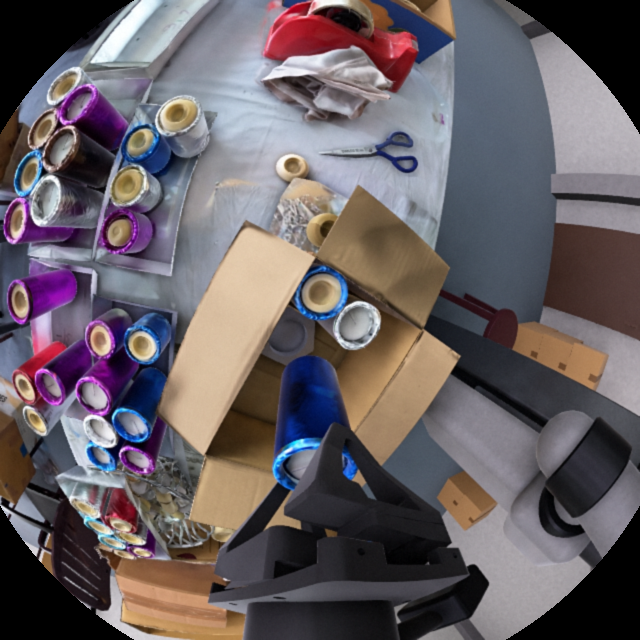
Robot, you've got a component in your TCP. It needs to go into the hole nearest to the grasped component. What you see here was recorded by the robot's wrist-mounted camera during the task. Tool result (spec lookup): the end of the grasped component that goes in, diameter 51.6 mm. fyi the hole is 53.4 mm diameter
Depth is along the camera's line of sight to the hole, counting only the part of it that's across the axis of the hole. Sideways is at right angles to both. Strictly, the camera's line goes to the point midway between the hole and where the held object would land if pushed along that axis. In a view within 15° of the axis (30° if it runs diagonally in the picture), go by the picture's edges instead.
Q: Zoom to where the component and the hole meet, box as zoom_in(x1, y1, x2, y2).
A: zoom_in(190, 240, 390, 440)
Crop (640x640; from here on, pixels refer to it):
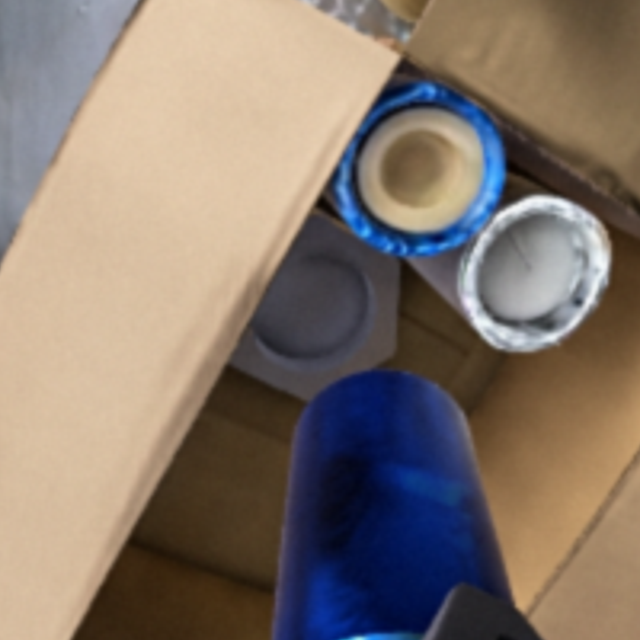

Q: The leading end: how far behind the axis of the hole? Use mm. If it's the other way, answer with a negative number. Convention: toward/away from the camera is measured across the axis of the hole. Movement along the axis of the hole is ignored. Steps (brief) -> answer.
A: Leading end at (381, 444), hole at (313, 313)
Gap along the axis ≈ 107.0 mm
Pushed straight in, it lands at (313, 318)
Its miss has a component of 4.5 px away from the viewer
Scale that way ≈ 2.26 px/mm
Offset = 4.5 / 2.26 = 2.0 mm
So: +2.0

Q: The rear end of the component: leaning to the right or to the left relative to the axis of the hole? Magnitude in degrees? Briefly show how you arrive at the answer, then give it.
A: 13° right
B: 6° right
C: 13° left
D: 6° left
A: Leading end at (381, 444)
50 mm back along its center line: (389, 552)
If it were straight, that would be at (436, 543)
The difference has a component of 45.8 px to the left
At about 4.16 px/mm, that's 45.8 / 4.16 = 11.0 mm
Its rear end leans asin(11.0 / 50) = 13° that way, so its leading end points to the right
So: C

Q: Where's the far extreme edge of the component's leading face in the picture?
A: (415, 508)

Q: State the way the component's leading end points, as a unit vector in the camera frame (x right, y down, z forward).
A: [-0.07, -0.32, 0.95]

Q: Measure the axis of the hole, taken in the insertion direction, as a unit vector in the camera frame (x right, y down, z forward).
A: [-0.30, -0.28, 0.91]
